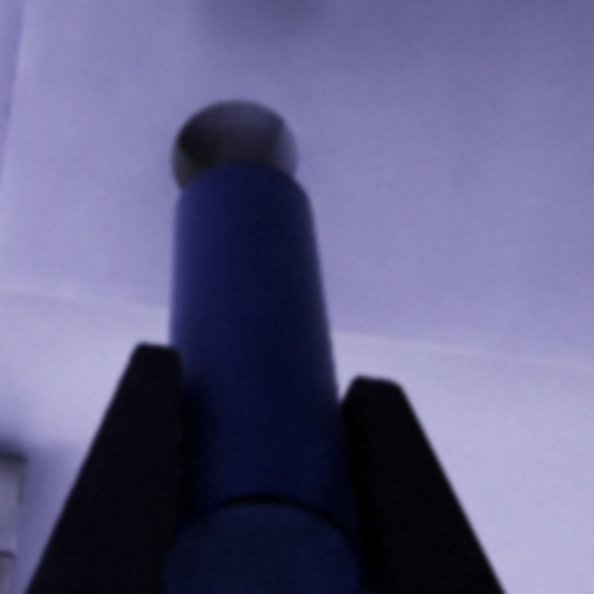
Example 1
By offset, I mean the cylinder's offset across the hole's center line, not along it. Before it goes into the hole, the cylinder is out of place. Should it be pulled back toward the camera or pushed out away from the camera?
Pushed out

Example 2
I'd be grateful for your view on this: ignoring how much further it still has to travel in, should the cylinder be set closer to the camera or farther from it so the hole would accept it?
farther

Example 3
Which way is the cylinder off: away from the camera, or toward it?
toward

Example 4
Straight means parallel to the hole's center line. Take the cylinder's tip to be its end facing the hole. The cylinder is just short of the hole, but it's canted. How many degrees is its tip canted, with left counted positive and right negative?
-4°

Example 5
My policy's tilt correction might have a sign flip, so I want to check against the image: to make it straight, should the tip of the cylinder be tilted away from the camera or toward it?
The tip should be tilted away from the camera.

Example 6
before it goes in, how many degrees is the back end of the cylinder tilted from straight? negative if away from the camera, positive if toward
-4°
